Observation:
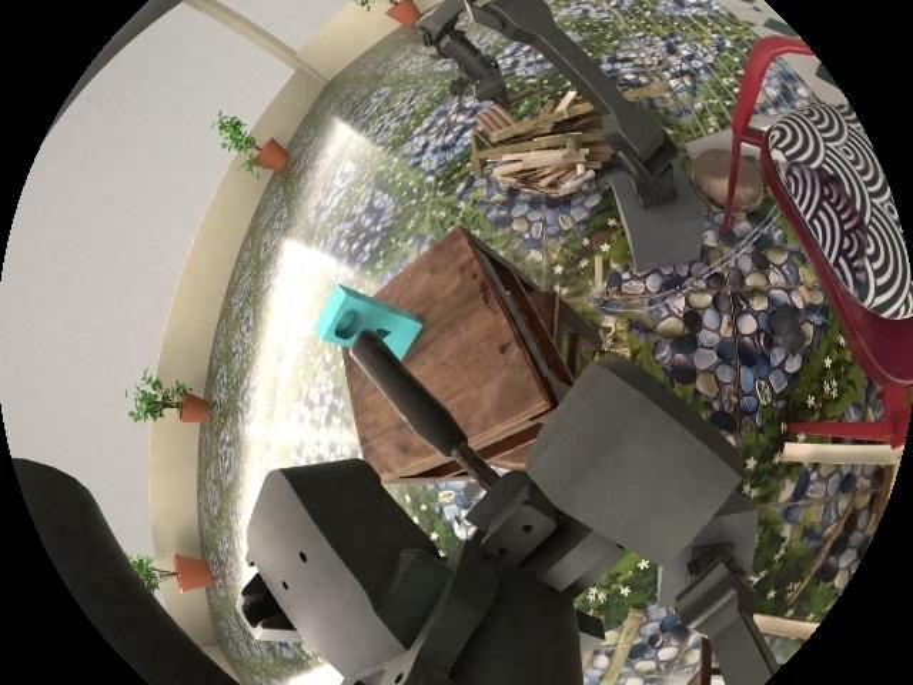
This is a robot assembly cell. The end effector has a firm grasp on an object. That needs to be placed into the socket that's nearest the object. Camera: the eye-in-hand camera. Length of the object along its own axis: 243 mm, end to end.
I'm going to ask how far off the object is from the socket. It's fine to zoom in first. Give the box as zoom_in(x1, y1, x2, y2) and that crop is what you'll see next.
zoom_in(290, 270, 460, 440)
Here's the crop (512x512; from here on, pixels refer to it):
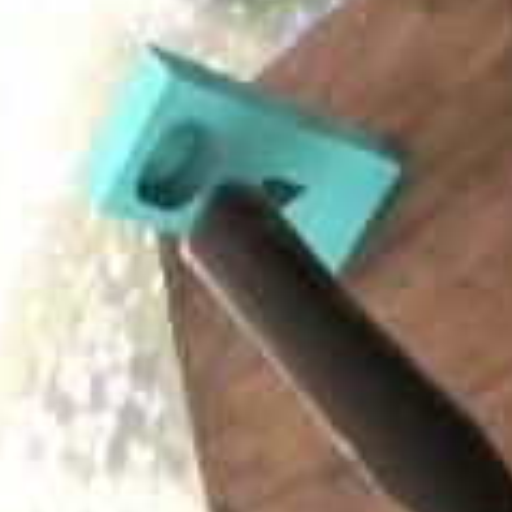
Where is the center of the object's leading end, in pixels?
(220, 220)
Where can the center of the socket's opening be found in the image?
(179, 165)
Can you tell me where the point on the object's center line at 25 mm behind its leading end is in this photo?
(262, 269)
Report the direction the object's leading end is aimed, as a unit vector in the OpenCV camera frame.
[-0.63, -0.53, 0.56]
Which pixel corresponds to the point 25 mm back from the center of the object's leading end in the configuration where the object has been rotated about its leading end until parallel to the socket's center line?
(258, 270)
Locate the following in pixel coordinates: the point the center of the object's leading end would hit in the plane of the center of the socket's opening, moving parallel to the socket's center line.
(189, 177)
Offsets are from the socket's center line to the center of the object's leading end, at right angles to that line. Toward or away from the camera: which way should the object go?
Toward the camera
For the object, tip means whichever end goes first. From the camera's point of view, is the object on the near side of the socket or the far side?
The far side.
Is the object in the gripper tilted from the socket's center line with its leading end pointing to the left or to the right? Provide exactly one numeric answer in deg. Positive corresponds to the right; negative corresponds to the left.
-2
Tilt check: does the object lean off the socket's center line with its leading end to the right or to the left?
left
